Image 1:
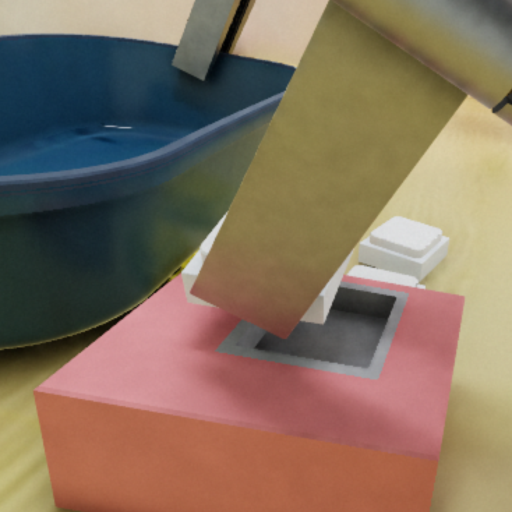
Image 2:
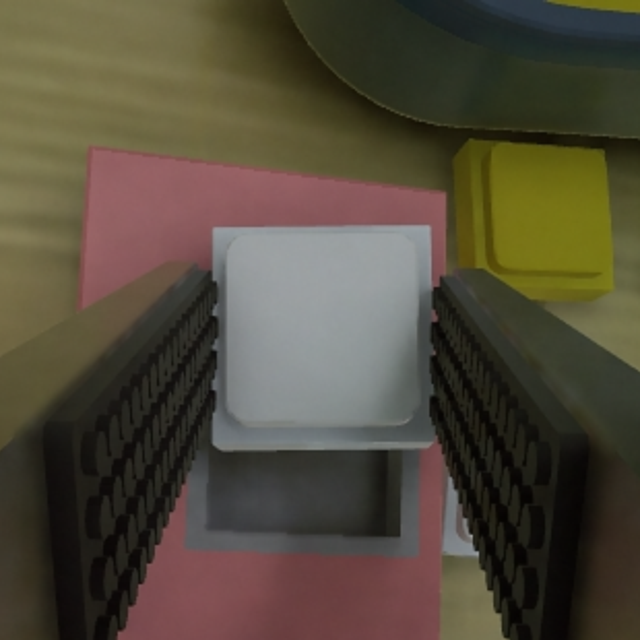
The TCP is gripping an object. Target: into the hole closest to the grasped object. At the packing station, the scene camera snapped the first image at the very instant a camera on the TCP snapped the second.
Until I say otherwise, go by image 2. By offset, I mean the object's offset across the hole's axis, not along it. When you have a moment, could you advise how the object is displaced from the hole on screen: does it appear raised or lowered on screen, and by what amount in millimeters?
Raised, 12 mm
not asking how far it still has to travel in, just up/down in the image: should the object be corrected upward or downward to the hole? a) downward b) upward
a
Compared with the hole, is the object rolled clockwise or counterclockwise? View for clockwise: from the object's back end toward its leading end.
counterclockwise
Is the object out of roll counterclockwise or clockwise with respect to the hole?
counterclockwise
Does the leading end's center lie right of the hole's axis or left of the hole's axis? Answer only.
left
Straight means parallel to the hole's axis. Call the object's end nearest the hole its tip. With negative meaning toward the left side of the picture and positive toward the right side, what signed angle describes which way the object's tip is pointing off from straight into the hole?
+13°
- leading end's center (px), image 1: [281, 268]
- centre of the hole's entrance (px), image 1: [324, 318]
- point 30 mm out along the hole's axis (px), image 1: [331, 216]
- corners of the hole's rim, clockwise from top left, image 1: [290, 277], [397, 296], [368, 368], [234, 345]
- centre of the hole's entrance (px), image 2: [308, 435]
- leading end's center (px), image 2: [323, 347]
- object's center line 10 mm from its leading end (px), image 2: [322, 332]
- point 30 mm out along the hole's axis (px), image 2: [355, 406]
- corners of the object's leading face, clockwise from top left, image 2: [219, 247], [424, 245], [428, 448], [219, 451]
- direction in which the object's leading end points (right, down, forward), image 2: [-0.01, 0.10, 0.99]
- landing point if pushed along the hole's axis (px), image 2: [305, 365]
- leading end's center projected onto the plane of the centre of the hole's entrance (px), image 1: [280, 312]
